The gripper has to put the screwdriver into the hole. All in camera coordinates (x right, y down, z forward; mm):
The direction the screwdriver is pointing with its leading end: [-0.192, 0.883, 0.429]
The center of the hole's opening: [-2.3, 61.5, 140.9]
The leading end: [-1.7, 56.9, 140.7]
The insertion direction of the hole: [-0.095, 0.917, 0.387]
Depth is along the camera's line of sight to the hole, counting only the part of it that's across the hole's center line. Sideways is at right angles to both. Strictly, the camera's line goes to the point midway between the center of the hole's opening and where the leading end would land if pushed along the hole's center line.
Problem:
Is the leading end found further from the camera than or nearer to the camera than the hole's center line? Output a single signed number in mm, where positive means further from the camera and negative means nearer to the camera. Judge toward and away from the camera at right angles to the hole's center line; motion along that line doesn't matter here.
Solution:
1.6

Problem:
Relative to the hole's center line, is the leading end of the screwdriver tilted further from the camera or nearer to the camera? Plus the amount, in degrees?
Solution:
Further, 3°

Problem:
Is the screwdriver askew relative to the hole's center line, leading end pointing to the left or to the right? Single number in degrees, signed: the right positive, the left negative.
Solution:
-6
